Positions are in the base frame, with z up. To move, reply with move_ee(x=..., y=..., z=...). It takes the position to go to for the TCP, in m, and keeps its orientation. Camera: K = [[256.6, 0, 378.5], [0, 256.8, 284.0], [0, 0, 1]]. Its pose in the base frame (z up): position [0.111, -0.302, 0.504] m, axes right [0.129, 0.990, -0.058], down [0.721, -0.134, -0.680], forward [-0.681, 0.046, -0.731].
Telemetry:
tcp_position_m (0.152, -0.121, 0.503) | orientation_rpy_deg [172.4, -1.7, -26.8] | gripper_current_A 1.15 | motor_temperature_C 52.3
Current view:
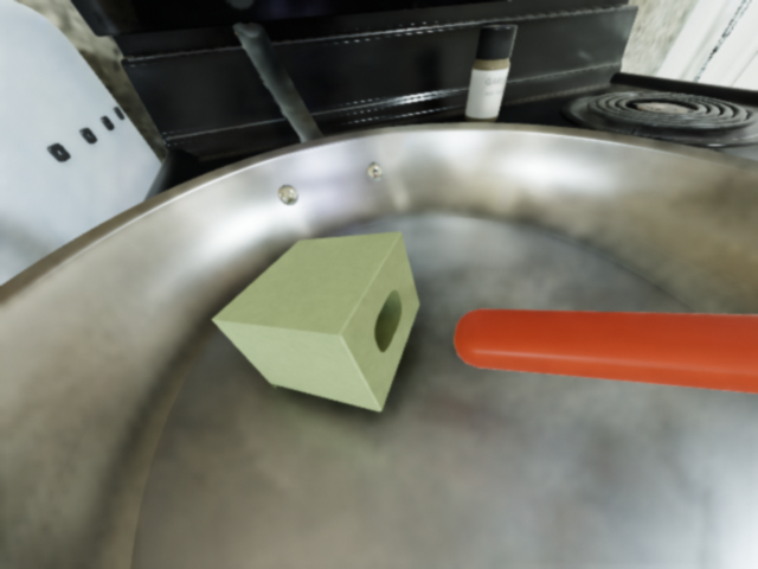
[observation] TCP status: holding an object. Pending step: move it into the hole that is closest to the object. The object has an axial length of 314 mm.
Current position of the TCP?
(0.152, -0.121, 0.503)

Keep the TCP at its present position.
move_ee(x=0.152, y=-0.121, z=0.503)
